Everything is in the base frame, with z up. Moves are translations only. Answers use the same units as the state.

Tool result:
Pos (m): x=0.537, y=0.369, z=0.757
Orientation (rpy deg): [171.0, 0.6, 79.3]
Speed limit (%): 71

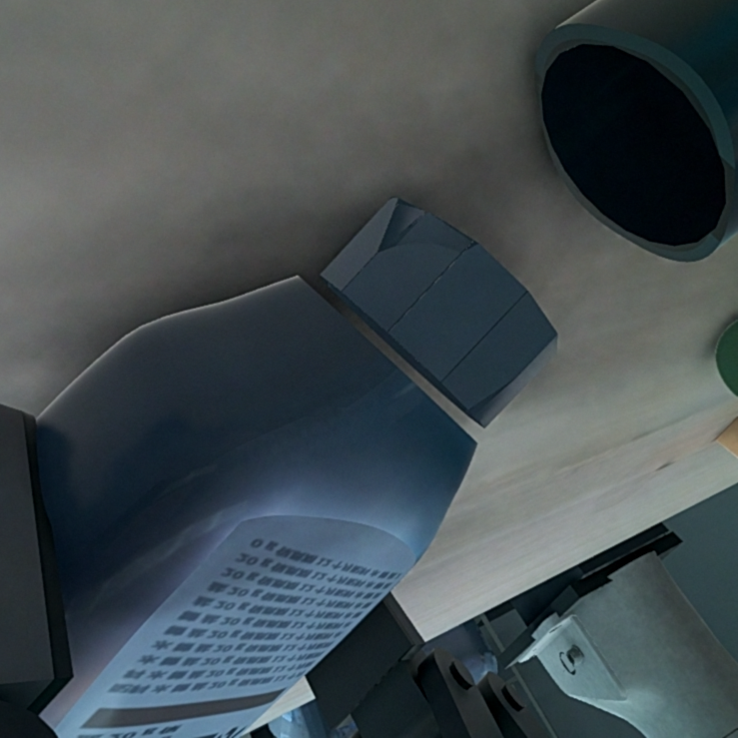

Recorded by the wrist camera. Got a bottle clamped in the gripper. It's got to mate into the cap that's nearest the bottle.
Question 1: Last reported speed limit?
71%
